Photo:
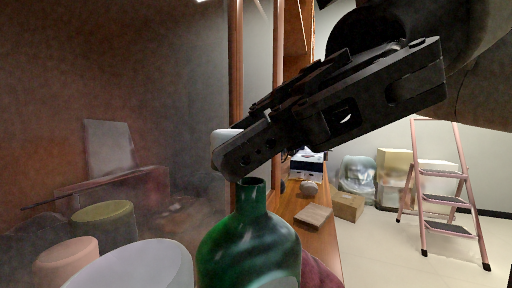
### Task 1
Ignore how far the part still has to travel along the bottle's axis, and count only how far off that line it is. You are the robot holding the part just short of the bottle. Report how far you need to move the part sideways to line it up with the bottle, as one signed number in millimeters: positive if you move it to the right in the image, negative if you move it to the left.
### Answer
+11.9 mm
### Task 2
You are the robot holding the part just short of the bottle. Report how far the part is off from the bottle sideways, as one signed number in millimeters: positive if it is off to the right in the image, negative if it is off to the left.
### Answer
-11.9 mm
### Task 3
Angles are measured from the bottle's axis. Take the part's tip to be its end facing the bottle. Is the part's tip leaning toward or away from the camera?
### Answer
It's leaning away from the camera.
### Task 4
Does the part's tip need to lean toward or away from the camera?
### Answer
It needs to lean toward the camera.
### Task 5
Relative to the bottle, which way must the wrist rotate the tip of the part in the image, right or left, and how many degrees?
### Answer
Right, 2 degrees
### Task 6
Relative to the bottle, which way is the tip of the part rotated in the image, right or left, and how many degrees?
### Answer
Left, 2 degrees
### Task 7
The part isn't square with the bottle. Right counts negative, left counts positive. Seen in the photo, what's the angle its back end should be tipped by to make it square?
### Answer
2°
